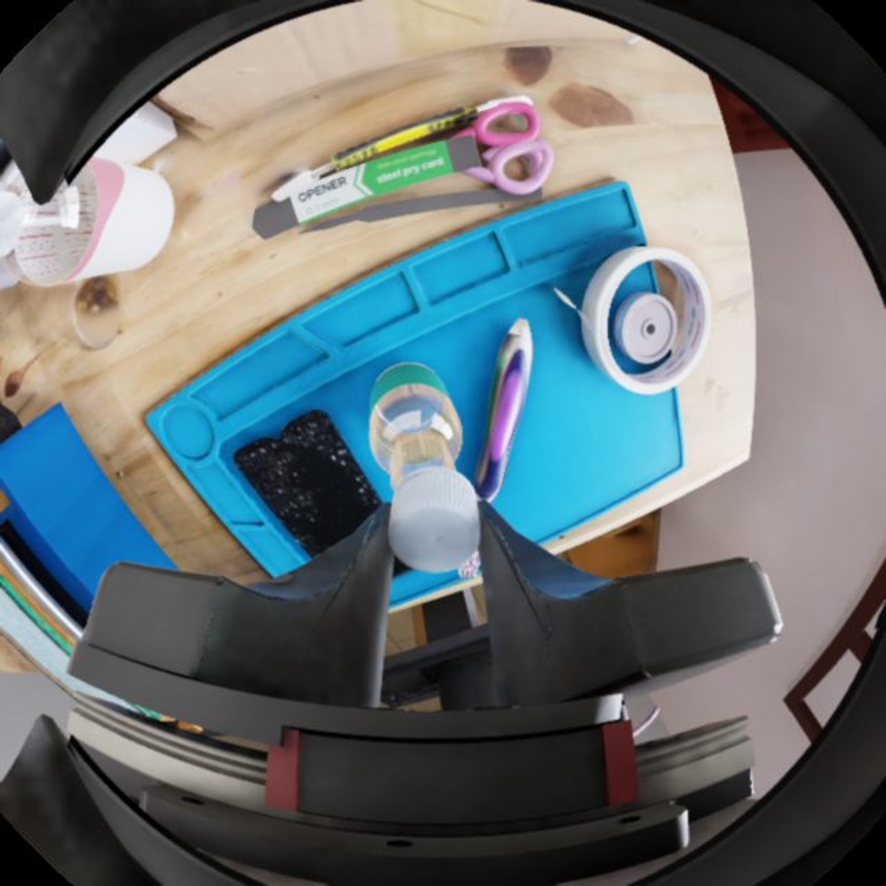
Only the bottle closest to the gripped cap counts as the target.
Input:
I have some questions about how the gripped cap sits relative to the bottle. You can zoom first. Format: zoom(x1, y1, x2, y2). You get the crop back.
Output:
zoom(340, 440, 490, 590)
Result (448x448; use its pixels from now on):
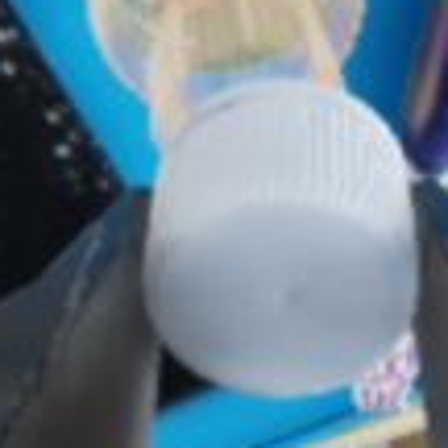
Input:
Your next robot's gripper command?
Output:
Tilt the gripped cap's tail end 8° to the right and 3° further from the camera, pivoting on its leading end. Move the gripped cap 2 mm to the left and 5 mm nearer to the camera. Then guide it straight on.
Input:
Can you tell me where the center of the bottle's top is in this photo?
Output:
(254, 131)
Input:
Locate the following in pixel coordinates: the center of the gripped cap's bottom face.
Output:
(282, 186)
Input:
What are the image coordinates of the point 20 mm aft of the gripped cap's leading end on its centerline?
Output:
(280, 285)
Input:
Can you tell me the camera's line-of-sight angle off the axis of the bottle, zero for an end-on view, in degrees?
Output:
33°
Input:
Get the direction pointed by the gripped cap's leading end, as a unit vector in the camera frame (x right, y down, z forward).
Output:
[-0.01, -0.43, 0.90]
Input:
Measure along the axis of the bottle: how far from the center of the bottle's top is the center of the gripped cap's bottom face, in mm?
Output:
5 mm
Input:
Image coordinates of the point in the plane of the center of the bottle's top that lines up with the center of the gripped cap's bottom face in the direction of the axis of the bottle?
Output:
(276, 162)
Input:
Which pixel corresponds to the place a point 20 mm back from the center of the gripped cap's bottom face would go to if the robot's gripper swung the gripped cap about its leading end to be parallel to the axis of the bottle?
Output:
(305, 287)
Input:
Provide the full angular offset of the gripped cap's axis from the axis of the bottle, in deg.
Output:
8°
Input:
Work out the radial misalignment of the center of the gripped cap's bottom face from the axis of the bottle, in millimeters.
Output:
6 mm
